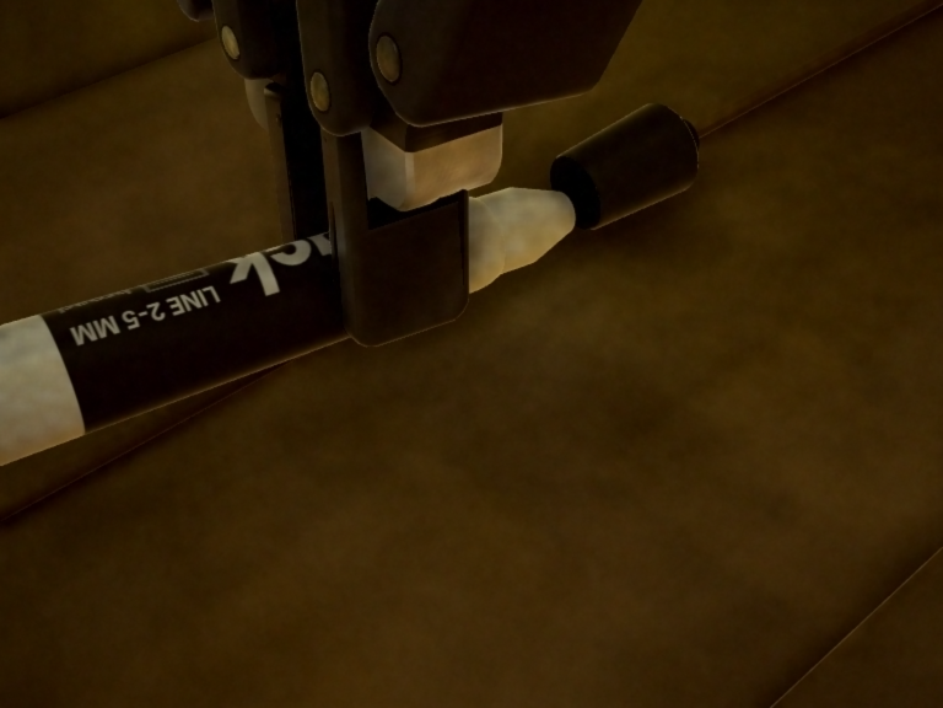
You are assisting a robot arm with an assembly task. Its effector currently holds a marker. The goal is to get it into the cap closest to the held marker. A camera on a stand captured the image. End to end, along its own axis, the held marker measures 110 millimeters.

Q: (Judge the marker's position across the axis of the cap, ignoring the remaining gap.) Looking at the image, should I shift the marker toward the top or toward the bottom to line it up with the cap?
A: Shift it toward the top of the image.

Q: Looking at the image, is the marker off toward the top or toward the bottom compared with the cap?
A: It's off toward the bottom of the image.

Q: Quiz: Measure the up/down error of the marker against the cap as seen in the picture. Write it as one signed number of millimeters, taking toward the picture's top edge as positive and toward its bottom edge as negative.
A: -2.0 mm

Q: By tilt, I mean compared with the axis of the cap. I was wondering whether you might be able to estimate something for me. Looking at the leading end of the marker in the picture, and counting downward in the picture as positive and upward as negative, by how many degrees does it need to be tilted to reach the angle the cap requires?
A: -7°

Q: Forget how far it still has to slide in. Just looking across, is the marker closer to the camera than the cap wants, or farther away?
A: farther away

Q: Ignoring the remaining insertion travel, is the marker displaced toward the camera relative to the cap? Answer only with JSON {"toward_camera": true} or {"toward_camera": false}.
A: {"toward_camera": false}

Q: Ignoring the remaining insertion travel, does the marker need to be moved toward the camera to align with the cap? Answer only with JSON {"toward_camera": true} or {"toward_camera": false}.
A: {"toward_camera": true}

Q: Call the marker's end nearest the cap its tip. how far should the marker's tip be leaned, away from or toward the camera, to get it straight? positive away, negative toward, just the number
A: -6°

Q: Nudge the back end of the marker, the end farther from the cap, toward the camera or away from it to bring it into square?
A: Away from it

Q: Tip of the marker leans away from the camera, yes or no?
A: Yes
